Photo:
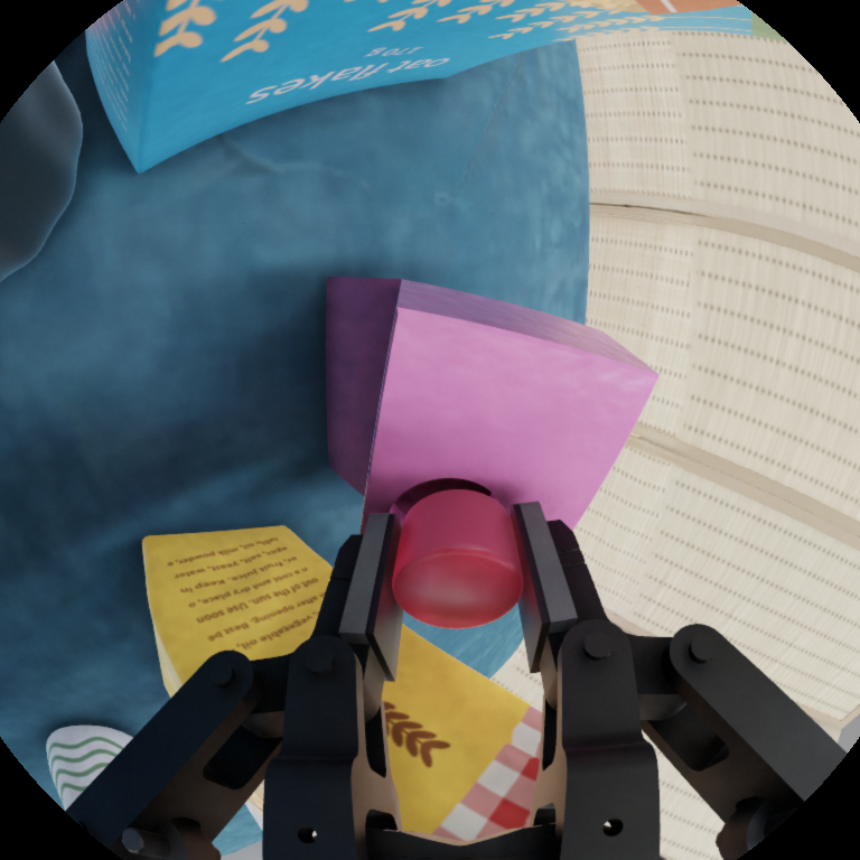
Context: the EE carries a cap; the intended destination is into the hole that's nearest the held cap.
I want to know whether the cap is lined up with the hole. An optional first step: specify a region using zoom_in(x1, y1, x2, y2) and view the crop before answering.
zoom_in(380, 450, 590, 660)
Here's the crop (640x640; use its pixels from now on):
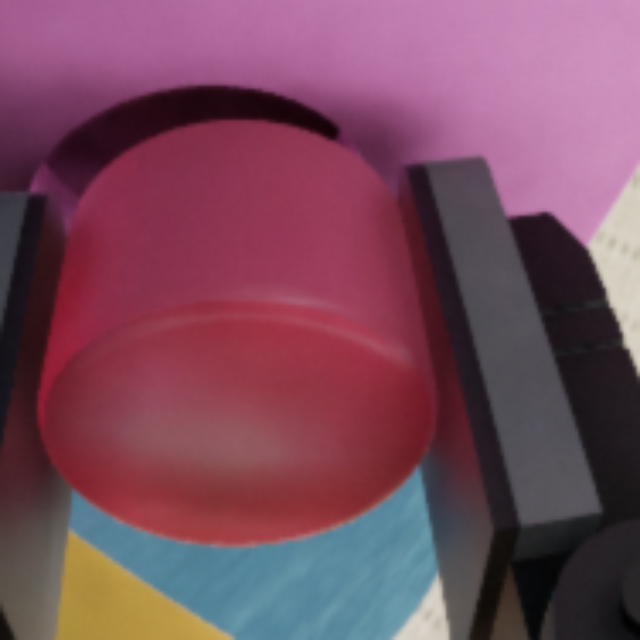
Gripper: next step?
Tilt the cap's tail end 4.8° to the right and 9.2° further from the camera, pivoting on its leading end. Shift the cap 3 mm to the left. Then guide it straight in.
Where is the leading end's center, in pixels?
(237, 260)
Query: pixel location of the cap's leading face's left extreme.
(69, 269)
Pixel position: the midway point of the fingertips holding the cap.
(235, 310)
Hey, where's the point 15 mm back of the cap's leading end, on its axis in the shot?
(237, 387)
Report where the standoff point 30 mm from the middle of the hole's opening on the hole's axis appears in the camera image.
(229, 512)
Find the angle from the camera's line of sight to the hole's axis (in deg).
47.5
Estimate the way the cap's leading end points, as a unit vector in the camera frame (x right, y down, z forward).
[0.06, -0.41, 0.91]
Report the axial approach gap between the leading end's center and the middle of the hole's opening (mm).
6
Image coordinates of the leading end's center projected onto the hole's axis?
(204, 262)
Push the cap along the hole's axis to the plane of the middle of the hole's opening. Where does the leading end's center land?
(231, 214)
